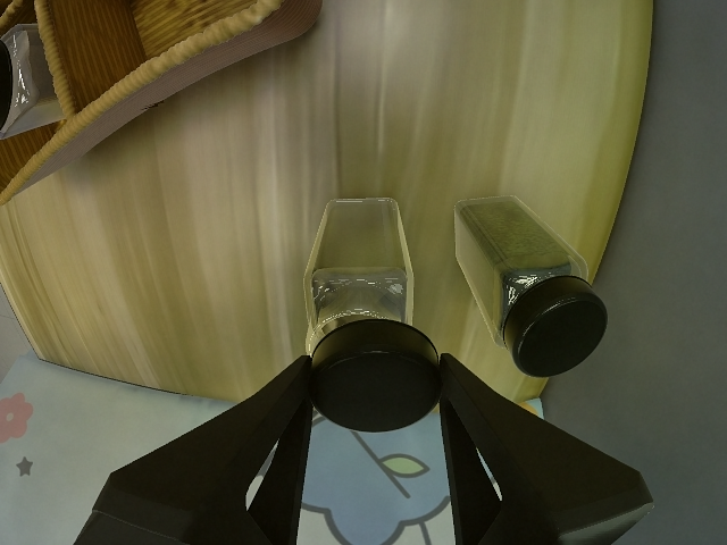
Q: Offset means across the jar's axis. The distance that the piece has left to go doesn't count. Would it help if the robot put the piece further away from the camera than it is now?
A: No
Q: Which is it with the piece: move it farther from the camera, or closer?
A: Move it closer to the camera, 2 mm.
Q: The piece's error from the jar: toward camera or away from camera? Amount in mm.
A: Away from camera, 2 mm.
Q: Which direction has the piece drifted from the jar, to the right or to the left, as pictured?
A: It has drifted to the right.
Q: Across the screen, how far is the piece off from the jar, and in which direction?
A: 6 mm to the right
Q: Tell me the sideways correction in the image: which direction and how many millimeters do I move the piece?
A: Left, 6 mm
